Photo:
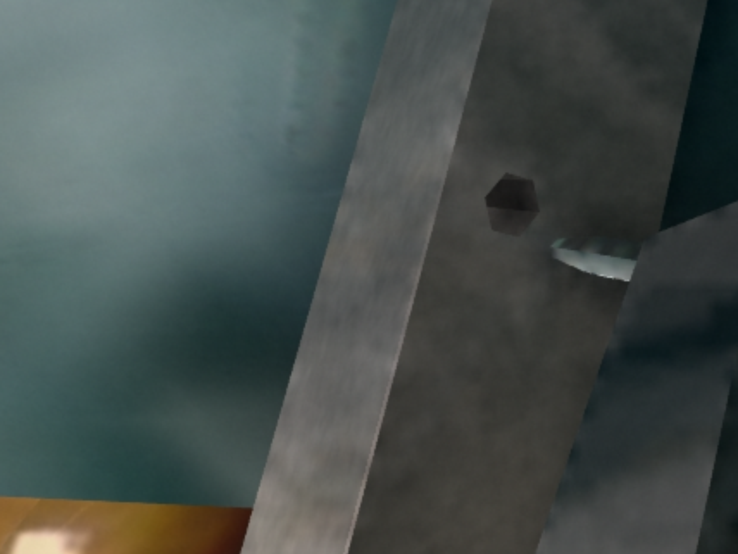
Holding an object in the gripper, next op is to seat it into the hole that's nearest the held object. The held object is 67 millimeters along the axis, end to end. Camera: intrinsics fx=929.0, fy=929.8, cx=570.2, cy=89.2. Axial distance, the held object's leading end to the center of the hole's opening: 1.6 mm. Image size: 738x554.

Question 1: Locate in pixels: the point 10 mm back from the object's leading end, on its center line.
(607, 257)
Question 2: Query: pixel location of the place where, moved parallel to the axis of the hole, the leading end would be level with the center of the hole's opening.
(552, 248)
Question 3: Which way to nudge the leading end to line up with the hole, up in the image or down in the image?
up
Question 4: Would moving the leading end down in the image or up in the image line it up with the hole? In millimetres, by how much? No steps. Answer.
up, 4.2 mm
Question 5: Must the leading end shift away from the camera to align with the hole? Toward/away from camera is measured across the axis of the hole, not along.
no
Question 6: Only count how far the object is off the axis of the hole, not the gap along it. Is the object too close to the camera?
No.
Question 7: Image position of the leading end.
(559, 249)
